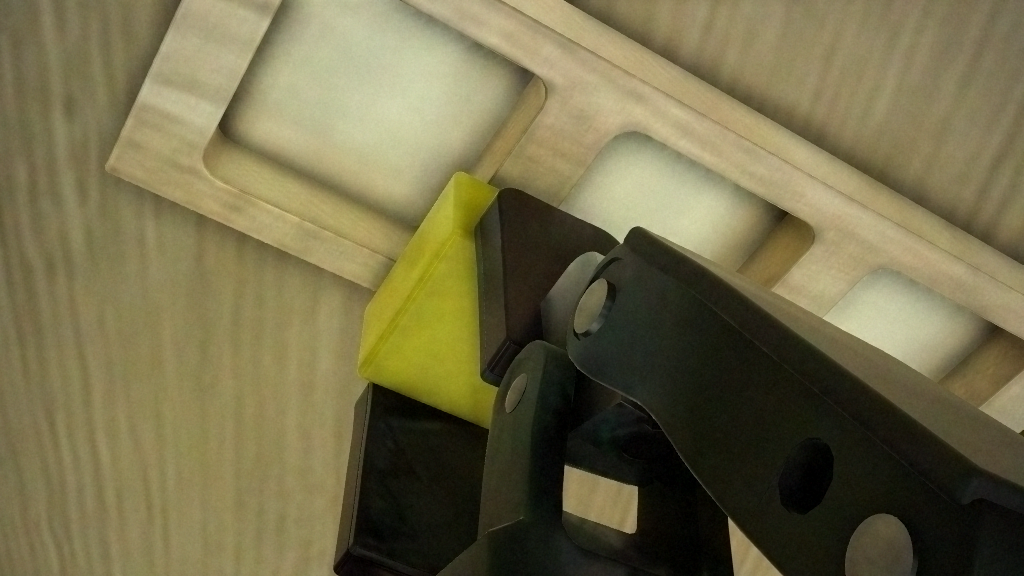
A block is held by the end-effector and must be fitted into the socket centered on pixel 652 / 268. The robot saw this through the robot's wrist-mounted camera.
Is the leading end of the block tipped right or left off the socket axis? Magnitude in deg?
0 degrees

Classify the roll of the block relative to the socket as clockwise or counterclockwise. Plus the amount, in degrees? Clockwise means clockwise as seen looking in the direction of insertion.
counterclockwise, 1 degree

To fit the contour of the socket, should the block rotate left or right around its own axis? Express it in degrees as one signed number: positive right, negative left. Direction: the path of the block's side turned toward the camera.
1

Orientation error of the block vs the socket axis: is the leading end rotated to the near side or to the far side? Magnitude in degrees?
0 degrees

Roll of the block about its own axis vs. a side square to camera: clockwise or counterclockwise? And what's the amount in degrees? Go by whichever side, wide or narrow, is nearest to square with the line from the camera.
clockwise, 31 degrees
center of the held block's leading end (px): (493, 280)
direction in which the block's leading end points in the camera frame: [-0.02, -0.61, 0.79]
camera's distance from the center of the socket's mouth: 18.1 cm
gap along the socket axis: 1 mm
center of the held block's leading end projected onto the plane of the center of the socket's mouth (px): (493, 276)
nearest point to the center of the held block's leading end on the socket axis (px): (653, 272)
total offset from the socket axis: 26 mm
